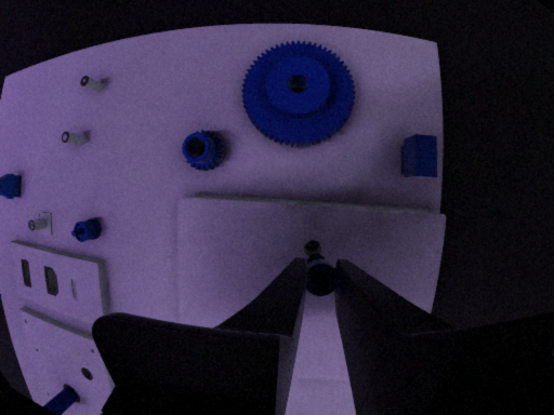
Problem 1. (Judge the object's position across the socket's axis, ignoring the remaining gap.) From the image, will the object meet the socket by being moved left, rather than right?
Yes
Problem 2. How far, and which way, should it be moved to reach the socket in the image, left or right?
1 mm left
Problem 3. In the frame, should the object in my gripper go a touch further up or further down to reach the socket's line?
up
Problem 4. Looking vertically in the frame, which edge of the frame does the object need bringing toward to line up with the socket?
The top edge
